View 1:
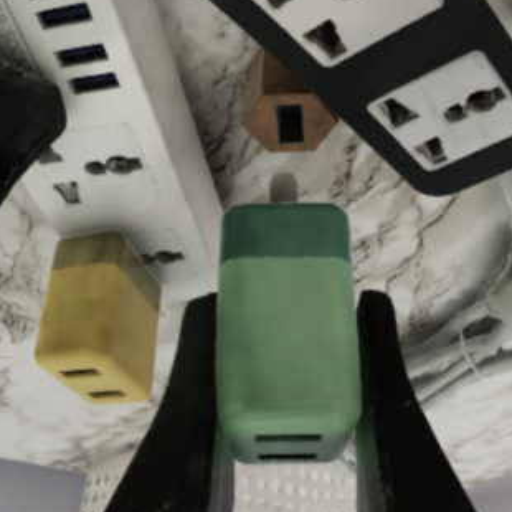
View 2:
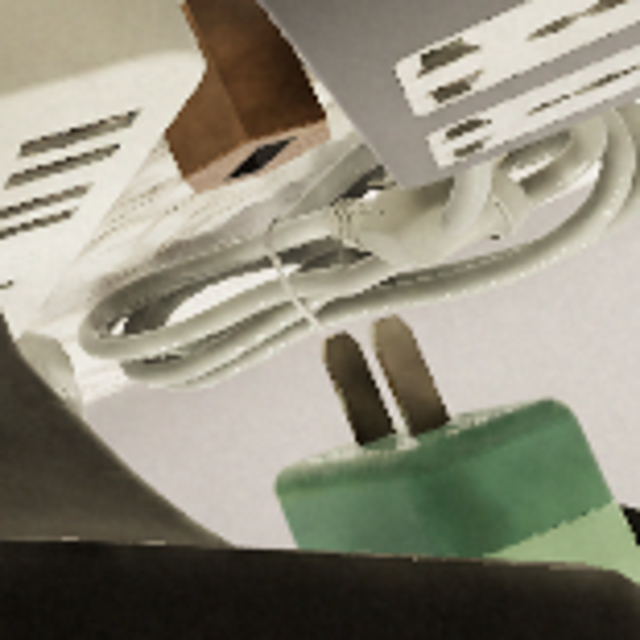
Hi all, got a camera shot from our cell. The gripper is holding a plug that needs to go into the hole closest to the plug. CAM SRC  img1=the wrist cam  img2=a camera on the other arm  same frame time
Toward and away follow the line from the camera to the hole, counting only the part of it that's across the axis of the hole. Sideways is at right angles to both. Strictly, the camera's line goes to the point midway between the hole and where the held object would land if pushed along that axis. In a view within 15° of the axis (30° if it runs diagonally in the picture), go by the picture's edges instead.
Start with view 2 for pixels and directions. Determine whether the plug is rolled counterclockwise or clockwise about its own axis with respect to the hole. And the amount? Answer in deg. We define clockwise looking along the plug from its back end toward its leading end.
Clockwise, 4°

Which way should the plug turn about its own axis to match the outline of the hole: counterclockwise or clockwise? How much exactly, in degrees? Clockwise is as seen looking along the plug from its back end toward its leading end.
Counterclockwise, 4°

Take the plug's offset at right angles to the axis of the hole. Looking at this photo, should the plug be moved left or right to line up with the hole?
It should be moved left.

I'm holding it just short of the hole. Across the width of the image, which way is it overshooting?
To the right.

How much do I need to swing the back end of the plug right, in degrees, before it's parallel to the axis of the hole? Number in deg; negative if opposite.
1

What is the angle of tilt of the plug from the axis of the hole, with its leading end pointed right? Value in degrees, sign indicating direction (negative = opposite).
1

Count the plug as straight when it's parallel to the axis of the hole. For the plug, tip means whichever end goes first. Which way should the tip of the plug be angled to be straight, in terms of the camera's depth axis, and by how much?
Away from the camera, 4°

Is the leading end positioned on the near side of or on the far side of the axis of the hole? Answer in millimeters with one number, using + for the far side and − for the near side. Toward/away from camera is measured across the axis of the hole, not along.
-8

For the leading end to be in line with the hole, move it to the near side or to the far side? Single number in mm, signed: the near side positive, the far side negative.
-8
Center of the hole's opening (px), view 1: [290, 124]
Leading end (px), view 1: [283, 189]
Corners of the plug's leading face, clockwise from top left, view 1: [271, 171], [294, 171], [293, 205], [272, 205]
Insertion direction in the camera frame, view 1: [-0.01, -0.87, 0.49]
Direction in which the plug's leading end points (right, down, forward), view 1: [-0.03, -0.90, 0.43]
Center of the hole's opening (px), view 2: [258, 159]
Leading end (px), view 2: [357, 326]
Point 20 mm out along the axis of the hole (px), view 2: [311, 277]
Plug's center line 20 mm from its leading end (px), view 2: [415, 462]
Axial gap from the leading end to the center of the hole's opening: 30 mm
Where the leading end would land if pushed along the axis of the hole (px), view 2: [273, 141]
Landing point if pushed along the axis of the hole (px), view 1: [283, 103]
